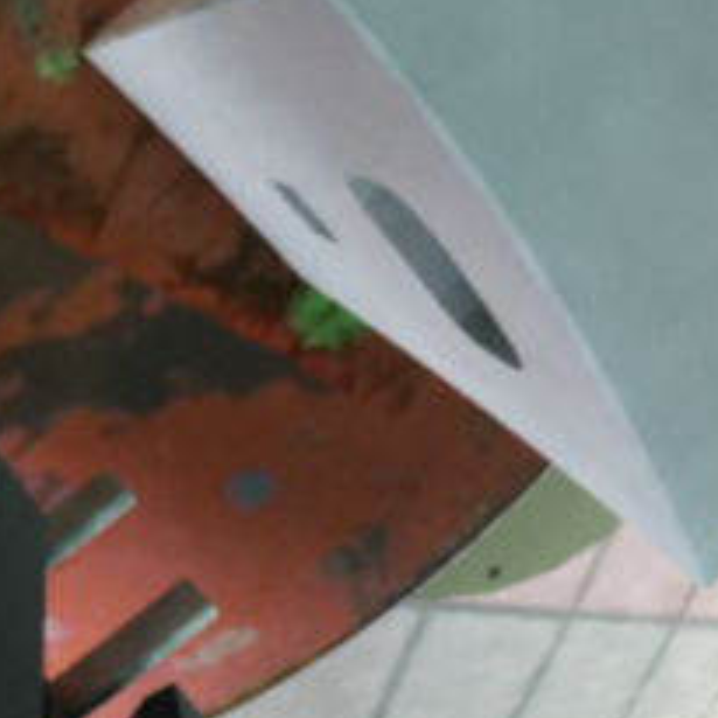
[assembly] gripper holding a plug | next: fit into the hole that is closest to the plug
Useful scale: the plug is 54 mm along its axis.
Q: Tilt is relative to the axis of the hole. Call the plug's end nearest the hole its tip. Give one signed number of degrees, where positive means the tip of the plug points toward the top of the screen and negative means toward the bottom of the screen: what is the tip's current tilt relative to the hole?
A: -4
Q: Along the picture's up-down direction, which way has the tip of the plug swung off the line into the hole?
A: Downward
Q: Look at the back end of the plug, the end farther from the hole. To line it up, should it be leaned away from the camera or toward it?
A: Away
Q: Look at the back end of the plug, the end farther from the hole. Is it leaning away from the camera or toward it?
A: Toward it
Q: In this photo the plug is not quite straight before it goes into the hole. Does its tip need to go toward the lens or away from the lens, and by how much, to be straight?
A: Toward the lens, 18°
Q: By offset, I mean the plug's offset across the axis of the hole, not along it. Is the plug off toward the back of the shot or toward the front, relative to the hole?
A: Toward the front
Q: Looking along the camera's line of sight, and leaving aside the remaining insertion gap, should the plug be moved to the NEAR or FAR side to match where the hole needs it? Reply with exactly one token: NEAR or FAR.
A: FAR
